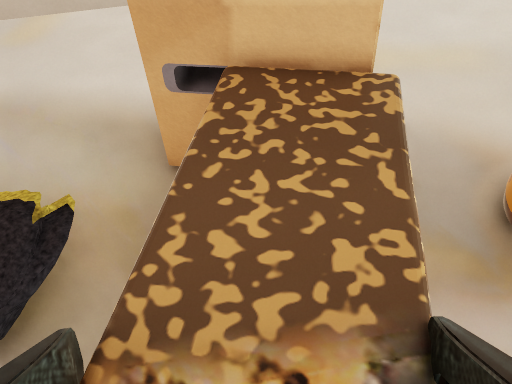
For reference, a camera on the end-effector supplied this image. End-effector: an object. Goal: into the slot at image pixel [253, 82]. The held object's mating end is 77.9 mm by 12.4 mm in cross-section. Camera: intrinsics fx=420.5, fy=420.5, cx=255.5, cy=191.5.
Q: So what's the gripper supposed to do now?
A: Shift the object 24.6 mm to the left and 12.8 mm away from the viewer. Then guide it straight in.
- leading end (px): [309, 78]
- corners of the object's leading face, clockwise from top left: [226, 63], [399, 72], [394, 94], [228, 84]
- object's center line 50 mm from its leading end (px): [297, 148]
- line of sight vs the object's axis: 30°
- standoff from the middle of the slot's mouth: 4.6 mm
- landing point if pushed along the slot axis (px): [310, 73]
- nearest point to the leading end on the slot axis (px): [251, 87]
